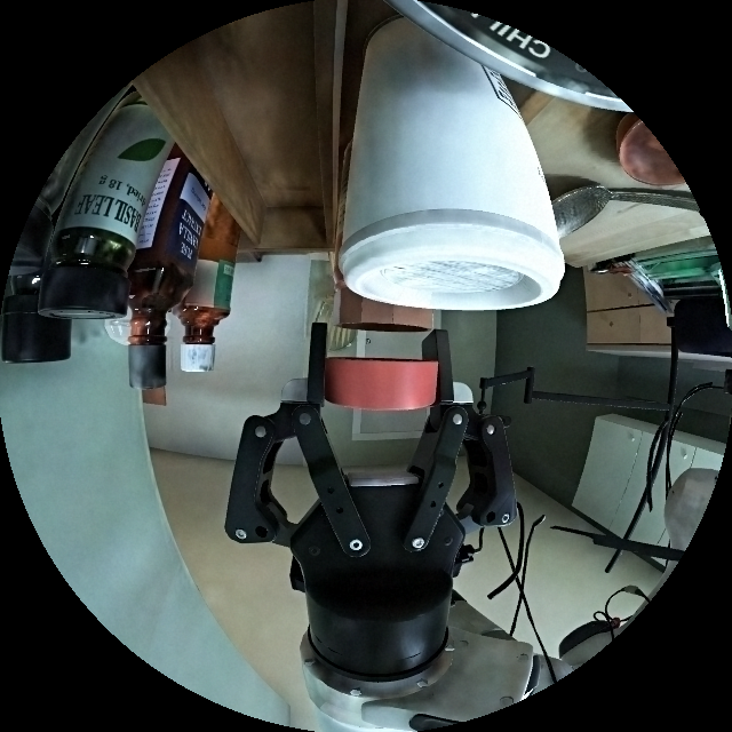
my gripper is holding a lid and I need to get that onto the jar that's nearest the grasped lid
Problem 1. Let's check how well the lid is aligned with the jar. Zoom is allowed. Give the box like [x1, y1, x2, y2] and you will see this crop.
[270, 270, 450, 450]
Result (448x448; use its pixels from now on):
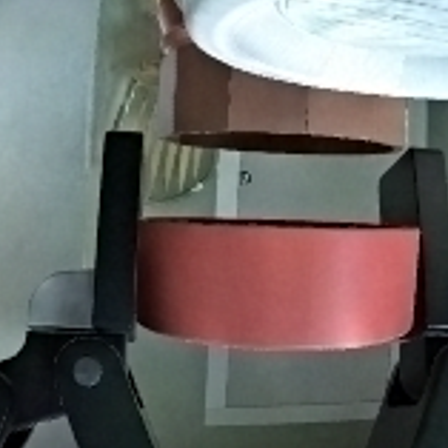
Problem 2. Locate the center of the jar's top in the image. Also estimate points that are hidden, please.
(281, 144)
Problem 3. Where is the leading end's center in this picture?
(274, 221)
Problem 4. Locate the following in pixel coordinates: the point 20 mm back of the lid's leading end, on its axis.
(271, 323)
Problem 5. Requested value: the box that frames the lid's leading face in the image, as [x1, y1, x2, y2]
[129, 217, 419, 228]
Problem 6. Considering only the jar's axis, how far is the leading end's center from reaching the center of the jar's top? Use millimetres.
15.5 mm
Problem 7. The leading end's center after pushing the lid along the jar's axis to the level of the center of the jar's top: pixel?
(278, 142)
